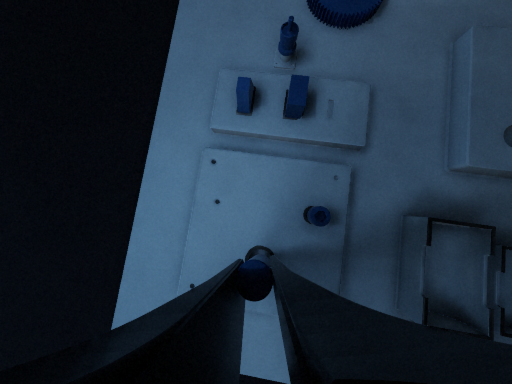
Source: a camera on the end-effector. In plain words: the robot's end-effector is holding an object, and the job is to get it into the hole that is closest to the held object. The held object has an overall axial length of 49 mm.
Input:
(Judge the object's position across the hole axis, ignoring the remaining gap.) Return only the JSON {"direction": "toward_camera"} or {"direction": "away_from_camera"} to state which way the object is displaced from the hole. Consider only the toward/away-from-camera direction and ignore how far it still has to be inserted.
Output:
{"direction": "away_from_camera"}

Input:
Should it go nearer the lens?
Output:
Yes

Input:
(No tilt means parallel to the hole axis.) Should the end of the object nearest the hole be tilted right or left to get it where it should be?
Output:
left

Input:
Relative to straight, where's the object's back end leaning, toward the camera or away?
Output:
It's leaning toward the camera.

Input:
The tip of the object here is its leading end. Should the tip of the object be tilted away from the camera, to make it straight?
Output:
No
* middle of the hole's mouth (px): (260,261)
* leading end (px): (260,266)
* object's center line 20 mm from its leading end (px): (258,270)
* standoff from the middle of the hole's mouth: 2 mm
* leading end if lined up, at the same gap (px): (260,262)
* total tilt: 12°
